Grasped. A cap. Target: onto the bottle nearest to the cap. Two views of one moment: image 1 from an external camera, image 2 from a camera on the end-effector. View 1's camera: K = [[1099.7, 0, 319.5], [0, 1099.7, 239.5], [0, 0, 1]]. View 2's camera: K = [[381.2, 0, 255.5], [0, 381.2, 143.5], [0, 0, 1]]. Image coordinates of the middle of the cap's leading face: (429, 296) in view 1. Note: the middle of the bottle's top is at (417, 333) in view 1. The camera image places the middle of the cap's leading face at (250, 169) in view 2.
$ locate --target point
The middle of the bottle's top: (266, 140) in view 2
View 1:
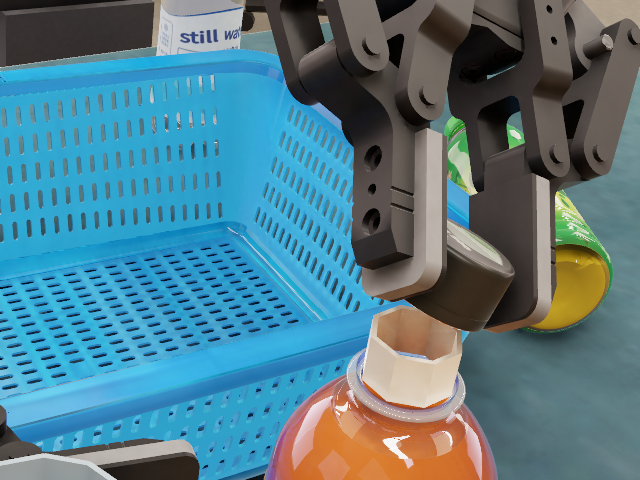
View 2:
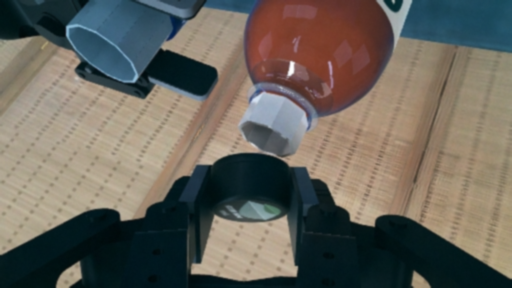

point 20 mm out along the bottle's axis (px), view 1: (432, 269)
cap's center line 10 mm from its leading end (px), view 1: (450, 263)
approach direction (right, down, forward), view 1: [-0.14, 0.84, 0.52]
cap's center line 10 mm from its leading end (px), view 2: (250, 194)
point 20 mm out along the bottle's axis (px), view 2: (244, 183)
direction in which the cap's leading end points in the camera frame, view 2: [0.01, -0.88, 0.47]
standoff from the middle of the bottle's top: 13.3 mm
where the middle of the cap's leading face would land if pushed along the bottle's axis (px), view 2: (264, 142)
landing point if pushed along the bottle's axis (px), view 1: (419, 339)

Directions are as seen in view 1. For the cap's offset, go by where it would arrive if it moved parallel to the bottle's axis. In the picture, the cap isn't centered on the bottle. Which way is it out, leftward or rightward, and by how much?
Rightward, 0.7 mm

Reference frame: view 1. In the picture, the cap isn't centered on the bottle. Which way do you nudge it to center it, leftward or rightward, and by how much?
Leftward, 0.7 mm

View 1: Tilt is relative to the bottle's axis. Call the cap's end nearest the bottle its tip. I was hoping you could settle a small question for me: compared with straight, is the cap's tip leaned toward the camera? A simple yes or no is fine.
Yes

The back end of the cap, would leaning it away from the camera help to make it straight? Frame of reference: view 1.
No

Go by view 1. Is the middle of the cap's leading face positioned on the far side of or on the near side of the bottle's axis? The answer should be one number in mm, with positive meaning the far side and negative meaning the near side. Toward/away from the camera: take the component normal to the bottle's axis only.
-2.1

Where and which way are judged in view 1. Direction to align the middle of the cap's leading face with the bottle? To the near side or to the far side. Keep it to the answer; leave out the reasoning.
far side
